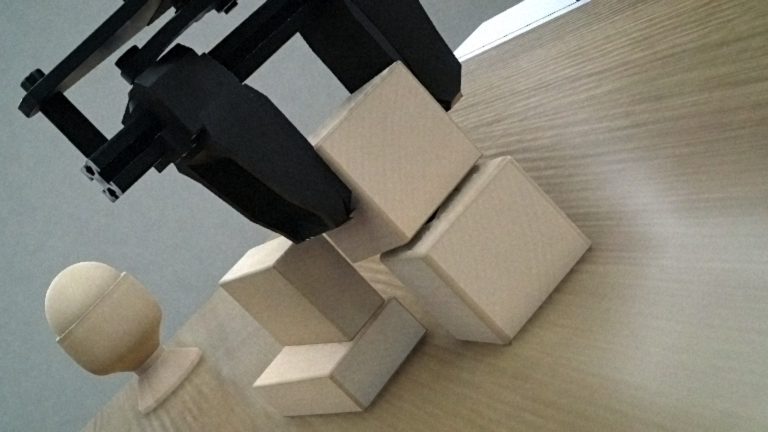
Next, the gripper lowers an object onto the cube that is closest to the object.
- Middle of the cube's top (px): (439, 207)
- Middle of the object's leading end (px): (417, 210)
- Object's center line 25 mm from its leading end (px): (345, 134)
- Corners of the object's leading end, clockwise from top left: (425, 181), (485, 153), (407, 244), (352, 265)
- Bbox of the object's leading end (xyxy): [352, 153, 485, 265]
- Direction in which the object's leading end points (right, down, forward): [0.68, 0.71, 0.17]
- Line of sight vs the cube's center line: 78°
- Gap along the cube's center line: 1 mm
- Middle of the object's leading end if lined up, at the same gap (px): (435, 202)
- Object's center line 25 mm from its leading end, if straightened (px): (344, 135)
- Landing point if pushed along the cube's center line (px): (421, 214)
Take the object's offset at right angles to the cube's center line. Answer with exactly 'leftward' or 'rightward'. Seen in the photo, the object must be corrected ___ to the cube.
rightward
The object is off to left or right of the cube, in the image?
Left
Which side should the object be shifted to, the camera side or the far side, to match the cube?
The camera side, 8 mm.
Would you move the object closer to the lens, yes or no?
Yes
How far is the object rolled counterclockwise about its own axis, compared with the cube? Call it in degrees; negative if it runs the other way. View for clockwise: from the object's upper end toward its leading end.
10
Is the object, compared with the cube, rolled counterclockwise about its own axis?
Yes
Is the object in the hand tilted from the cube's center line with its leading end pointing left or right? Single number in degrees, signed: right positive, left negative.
-1
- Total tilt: 1°
